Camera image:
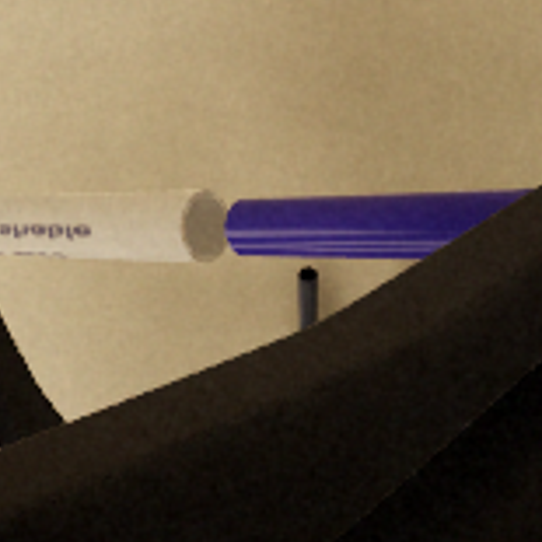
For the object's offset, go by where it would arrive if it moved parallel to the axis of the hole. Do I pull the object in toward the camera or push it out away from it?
Push it out away from the camera, 3 mm.
